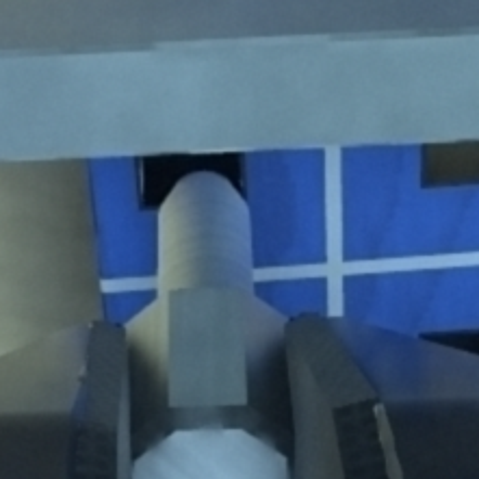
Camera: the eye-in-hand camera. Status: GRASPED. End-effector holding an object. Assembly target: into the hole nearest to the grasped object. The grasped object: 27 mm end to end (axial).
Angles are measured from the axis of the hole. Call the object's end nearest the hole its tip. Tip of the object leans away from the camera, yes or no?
No
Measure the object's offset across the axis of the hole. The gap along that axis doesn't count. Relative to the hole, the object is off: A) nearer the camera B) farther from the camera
A
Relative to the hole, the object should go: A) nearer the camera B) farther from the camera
B
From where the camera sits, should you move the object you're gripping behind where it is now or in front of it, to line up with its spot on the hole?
Behind
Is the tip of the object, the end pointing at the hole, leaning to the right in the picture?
Yes
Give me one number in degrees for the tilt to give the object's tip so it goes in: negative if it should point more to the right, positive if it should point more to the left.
+2°
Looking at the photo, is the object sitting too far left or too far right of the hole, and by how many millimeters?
Too far right, 0.8 mm
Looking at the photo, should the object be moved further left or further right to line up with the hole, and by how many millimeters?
Further left, 0.8 mm
